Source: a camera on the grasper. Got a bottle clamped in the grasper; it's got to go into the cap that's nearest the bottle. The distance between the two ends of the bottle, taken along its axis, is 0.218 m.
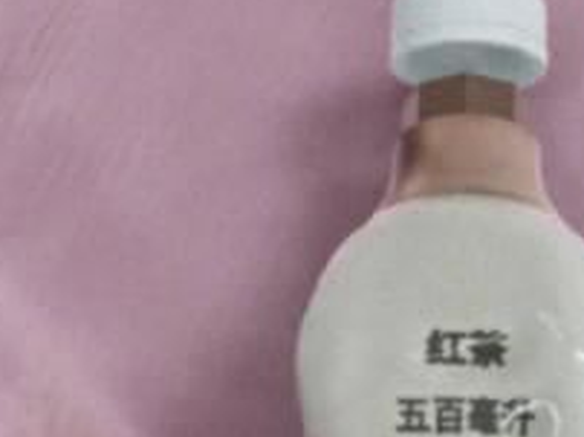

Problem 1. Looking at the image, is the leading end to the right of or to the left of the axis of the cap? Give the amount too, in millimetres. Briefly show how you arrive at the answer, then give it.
Leading end at (467, 106), cap at (468, 69)
Gap along the axis ≈ 7.1 mm
Pushed straight in, it lands at (467, 75)
Its miss has a component of 0.8 px to the left
Scale that way ≈ 5.0 px/mm
Offset = 0.8 / 5.0 = 0.2 mm
=> left, 0.2 mm

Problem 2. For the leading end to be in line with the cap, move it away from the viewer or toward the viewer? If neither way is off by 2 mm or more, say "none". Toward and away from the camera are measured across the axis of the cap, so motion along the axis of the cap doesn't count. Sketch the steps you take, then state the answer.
Leading end at (467, 106), cap at (468, 69)
Gap along the axis ≈ 7.1 mm
Pushed straight in, it lands at (467, 75)
Its miss has a component of 6.3 px away from the viewer
Scale that way ≈ 1.71 px/mm
Offset = 6.3 / 1.71 = 3.7 mm
=> toward

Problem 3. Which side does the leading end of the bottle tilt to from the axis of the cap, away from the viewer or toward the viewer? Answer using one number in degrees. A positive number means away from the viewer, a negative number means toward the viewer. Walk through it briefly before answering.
If it were straight, the bottle would be seen about 71° from end-on
It's seen about 57° from end-on
Its rear end leans 71 - 57 = 14° toward the viewer, so its leading end points away from the viewer
=> 14

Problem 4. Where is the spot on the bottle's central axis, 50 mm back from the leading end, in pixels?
(465, 331)

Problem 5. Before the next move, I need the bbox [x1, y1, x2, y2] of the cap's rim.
[400, 44, 536, 91]

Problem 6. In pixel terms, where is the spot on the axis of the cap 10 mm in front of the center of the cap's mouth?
(468, 113)

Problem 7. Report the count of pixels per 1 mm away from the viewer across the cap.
1.7
